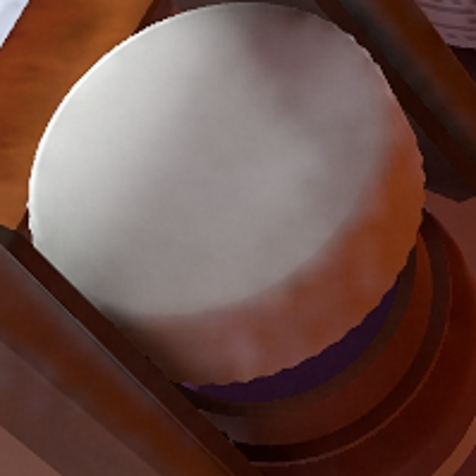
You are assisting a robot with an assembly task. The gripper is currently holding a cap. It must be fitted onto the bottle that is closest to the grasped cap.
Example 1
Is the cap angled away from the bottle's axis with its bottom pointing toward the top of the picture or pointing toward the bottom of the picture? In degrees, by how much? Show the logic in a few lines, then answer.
Bottom at (241, 216)
10 mm back along its center line: (206, 161)
If it were straight, that would be at (217, 178)
The difference has a component of 18.5 px toward the top of the picture
At about 9.86 px/mm, that's 18.5 / 9.86 = 1.9 mm
Its top leans asin(1.9 / 10) = 11° that way, so its bottom points toward the bottom of the picture
Answer: 11° down
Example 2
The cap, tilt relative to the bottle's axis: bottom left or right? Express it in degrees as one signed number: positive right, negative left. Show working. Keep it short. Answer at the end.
Bottom at (241, 216)
10 mm back along its center line: (206, 161)
If it were straight, that would be at (217, 178)
The difference has a component of 11.6 px left
At about 10.43 px/mm, that's 11.6 / 10.43 = 1.1 mm
Its top leans asin(1.1 / 10) = 6° that way, so its bottom points right
Answer: 6
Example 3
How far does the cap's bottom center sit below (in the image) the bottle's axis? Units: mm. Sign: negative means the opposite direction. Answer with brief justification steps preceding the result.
Bottom at (241, 216), bottle at (260, 266)
Gap along the axis ≈ 7.0 mm
Pushed straight on, it lands at (257, 242)
Its miss has a component of 24.4 px toward the top of the picture
Scale that way ≈ 9.51 px/mm
Offset = 24.4 / 9.51 = 2.6 mm
Answer: -2.6
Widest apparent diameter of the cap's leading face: 383 px
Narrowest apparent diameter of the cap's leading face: 302 px
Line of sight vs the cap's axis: 38°
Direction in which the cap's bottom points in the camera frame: [0.34, 0.52, 0.79]
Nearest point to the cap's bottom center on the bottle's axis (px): (244, 241)
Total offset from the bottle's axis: 2.6 mm
